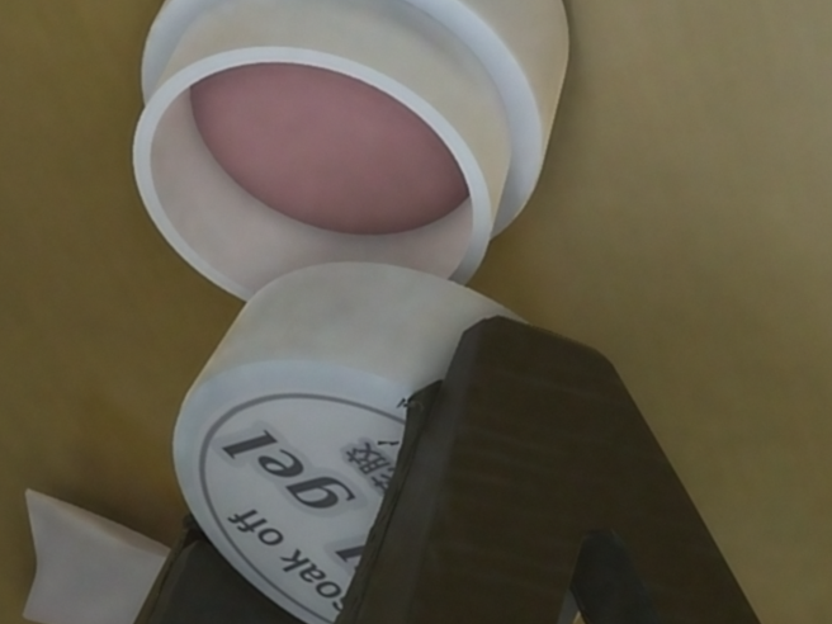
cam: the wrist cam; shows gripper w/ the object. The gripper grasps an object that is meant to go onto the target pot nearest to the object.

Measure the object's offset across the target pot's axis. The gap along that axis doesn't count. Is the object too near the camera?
No
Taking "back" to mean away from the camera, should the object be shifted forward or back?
forward
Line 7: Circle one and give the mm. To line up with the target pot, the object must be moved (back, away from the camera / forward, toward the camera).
Forward, toward the camera, 12 mm
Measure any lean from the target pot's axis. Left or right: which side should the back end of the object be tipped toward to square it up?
Right
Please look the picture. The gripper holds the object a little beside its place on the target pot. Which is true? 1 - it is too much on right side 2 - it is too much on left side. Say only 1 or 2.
1
